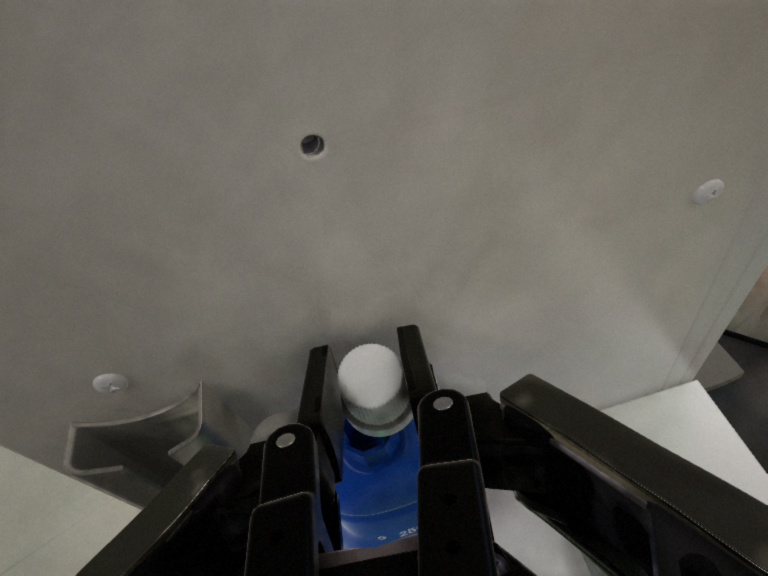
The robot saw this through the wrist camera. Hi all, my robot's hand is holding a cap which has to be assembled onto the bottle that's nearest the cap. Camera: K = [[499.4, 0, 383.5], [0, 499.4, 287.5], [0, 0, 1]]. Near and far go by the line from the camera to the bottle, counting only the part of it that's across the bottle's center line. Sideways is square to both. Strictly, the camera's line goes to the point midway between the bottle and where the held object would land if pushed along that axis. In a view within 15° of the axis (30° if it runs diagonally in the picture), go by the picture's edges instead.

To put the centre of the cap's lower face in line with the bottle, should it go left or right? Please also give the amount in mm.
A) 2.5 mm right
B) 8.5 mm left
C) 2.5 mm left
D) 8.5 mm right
B

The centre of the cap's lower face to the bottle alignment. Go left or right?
Left

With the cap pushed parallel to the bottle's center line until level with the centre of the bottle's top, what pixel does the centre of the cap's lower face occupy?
(386, 412)

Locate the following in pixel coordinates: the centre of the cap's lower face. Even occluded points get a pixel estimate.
(379, 398)

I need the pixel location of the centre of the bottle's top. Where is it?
(365, 427)

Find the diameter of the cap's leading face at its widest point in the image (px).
77 px

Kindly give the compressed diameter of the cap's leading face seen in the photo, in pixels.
75 px

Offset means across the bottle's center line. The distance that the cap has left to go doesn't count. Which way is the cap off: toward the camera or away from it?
Away from the camera, 1.2 mm.

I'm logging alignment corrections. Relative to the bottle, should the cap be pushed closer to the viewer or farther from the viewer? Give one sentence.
It should be pushed closer to the viewer.

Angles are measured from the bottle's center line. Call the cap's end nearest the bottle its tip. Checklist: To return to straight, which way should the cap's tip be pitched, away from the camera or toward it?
The tip should be pitched 9° toward the camera.

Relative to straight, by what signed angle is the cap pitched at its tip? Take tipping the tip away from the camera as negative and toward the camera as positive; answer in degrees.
-9°

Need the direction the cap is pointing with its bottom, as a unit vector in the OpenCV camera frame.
[0.13, 0.48, 0.87]

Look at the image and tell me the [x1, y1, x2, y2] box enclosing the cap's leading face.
[342, 361, 418, 437]

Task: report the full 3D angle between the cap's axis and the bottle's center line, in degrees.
9 degrees
